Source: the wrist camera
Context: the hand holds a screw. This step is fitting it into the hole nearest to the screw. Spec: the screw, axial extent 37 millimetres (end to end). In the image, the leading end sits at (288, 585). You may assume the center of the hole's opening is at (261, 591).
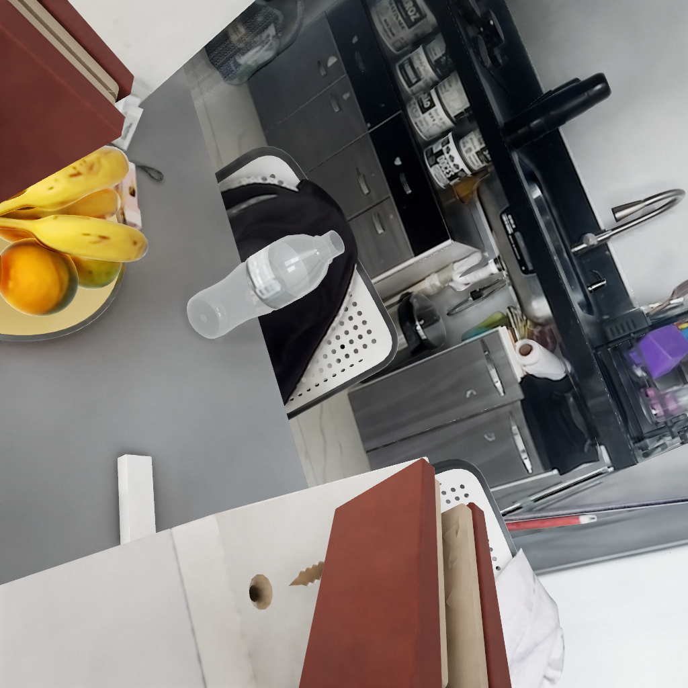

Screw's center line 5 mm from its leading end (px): (305, 577)
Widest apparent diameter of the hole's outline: 30 px
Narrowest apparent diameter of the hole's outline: 20 px
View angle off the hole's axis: 47 deg
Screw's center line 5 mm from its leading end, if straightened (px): (306, 581)
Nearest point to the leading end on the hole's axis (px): (296, 583)
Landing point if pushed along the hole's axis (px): (253, 593)
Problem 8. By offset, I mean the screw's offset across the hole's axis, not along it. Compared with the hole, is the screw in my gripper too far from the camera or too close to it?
It's too close to the camera.
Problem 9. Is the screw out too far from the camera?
No
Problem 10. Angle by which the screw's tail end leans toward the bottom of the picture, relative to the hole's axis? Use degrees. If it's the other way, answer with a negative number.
-10
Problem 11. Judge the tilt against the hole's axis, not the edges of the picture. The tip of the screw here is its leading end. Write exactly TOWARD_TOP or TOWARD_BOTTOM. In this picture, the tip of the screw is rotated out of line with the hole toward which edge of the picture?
TOWARD_BOTTOM
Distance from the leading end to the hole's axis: 3 mm
